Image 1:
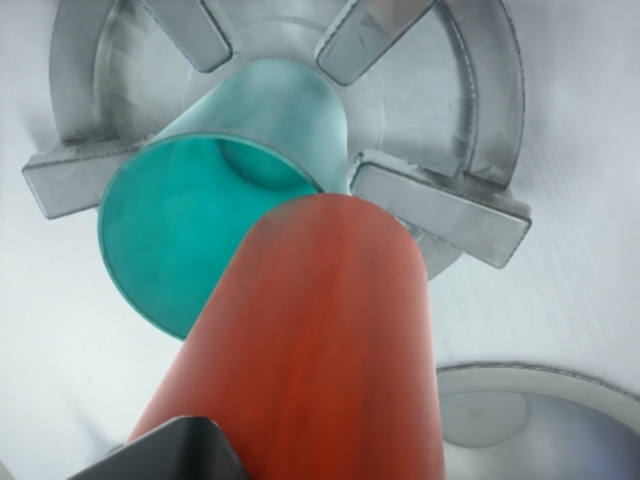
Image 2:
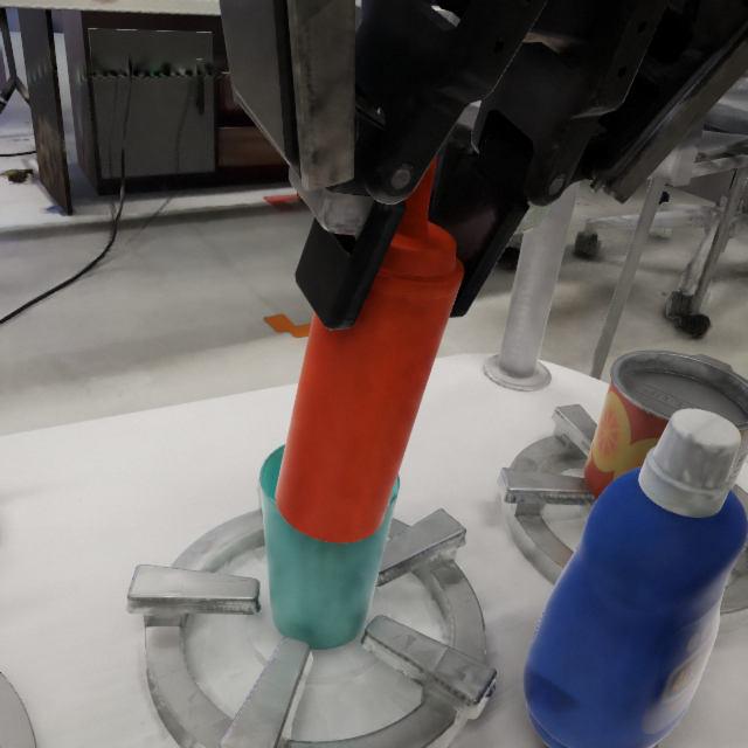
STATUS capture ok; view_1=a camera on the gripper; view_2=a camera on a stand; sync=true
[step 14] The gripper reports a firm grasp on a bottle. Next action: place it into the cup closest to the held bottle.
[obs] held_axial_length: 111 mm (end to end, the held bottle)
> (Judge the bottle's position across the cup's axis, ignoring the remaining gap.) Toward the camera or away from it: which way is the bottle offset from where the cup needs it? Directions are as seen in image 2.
Toward
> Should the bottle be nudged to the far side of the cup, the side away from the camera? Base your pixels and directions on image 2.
Yes
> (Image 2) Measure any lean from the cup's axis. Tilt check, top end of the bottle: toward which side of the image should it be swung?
Left
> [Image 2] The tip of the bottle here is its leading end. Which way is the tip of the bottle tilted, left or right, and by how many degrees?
Left, 8 degrees
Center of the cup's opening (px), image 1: (220, 253)
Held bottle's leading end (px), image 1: (329, 285)
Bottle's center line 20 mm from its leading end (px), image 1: (317, 343)
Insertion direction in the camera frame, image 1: [0.11, -0.50, 0.86]
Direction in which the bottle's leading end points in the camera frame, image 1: [0.10, -0.37, 0.92]
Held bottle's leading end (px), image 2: (330, 503)
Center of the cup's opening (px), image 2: (330, 475)
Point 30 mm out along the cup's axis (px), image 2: (336, 402)
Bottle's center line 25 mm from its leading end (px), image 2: (347, 439)
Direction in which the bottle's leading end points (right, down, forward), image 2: [-0.23, 0.83, 0.50]
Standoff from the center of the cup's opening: 6 mm
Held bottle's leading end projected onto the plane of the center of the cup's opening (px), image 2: (329, 518)
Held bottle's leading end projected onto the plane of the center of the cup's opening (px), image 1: (332, 266)
